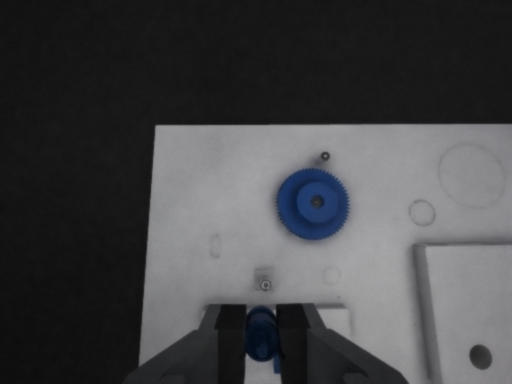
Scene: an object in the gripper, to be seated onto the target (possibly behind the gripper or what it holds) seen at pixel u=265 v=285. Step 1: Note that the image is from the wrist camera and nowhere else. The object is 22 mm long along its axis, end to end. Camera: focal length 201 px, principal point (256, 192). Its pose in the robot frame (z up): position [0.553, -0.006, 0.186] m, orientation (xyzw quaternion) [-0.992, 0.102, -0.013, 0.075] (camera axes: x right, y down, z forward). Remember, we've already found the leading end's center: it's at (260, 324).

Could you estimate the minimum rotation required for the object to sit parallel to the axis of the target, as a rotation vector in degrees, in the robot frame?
[6, 0, 0]
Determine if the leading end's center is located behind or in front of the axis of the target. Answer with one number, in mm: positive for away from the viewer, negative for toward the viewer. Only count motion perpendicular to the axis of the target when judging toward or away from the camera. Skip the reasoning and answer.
-5.6
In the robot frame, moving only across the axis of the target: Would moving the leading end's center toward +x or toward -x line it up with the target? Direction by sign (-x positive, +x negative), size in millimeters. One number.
-5.1
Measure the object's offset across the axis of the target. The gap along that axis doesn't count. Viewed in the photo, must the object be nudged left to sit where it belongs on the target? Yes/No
No
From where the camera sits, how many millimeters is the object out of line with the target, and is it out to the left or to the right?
5.5 mm, to the left
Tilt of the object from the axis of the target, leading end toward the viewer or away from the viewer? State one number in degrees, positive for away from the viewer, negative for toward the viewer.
+5.6
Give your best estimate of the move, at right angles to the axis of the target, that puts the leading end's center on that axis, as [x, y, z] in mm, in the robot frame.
[5.1, -6.0, 0.0]
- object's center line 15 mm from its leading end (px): (261, 340)
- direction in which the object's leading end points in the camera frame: [0.01, 0.24, 0.97]
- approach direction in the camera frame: [-0.01, 0.15, 0.99]
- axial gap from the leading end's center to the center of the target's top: 69.2 mm
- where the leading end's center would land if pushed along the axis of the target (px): (257, 279)
